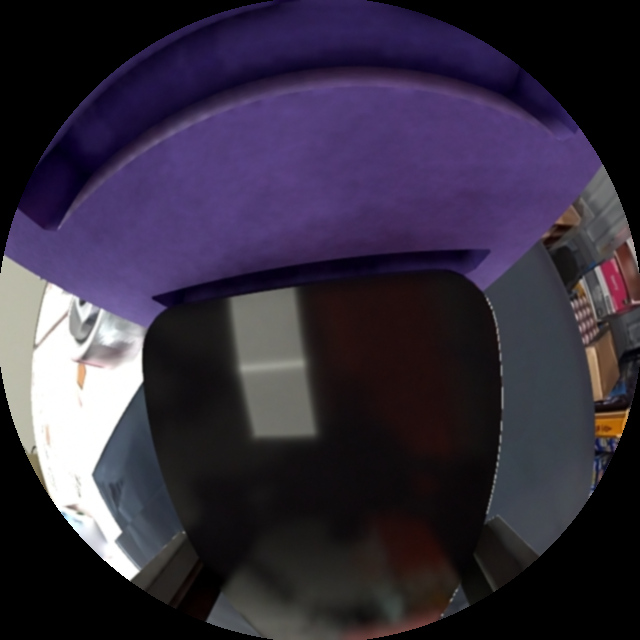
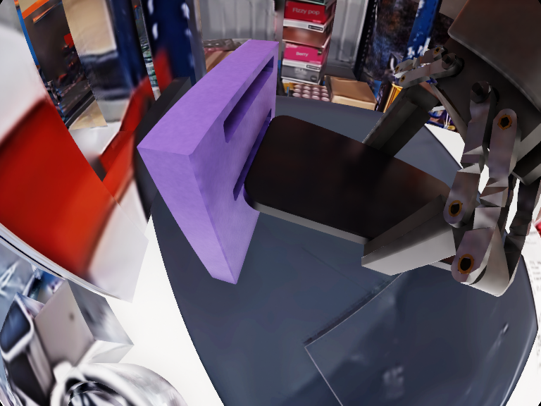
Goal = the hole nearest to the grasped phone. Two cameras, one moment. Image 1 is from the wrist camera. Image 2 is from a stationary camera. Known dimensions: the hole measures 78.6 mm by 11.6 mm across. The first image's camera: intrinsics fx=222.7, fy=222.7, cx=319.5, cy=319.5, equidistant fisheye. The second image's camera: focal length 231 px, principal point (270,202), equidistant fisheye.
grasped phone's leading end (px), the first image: (298,288)
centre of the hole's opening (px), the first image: (313,277)
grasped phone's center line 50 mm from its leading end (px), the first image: (324,518)
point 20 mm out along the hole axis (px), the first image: (323,379)
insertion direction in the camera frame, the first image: [-0.09, -0.95, 0.31]
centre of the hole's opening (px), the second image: (255,147)
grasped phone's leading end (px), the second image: (258,149)
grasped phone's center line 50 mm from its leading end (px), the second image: (336,176)
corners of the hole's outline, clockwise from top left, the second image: (271,106), (271,119), (234,203), (232,190)
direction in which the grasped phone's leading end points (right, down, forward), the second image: [-0.95, -0.31, -0.02]
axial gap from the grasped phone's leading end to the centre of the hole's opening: 2.7 mm
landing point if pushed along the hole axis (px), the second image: (254,148)
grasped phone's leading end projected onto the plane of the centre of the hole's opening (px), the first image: (297,276)
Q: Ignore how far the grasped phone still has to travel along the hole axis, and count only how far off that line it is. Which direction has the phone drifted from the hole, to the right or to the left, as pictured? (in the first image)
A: It has drifted to the left.
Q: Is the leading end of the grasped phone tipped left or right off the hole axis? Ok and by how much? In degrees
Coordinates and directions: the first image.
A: left, 0.8 degrees
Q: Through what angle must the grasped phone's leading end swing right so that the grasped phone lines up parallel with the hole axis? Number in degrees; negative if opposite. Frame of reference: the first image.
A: 0.8
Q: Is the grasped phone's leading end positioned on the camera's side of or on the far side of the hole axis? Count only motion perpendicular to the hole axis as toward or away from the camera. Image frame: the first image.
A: camera's side
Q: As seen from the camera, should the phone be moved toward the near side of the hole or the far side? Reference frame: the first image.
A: far
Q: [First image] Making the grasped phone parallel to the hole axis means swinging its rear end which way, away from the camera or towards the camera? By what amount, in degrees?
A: towards, 9.2 degrees
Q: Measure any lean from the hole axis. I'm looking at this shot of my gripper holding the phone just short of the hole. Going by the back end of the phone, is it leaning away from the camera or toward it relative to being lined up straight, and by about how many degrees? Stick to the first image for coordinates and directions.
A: Away from the camera, 9.2°
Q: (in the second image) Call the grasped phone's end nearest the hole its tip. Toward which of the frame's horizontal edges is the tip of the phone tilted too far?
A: Toward the top edge
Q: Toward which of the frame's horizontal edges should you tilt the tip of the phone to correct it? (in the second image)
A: Toward the bottom edge
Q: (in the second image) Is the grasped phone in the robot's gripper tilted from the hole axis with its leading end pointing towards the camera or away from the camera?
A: towards
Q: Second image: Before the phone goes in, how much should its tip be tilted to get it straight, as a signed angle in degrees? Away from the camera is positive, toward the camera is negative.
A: +6.0°
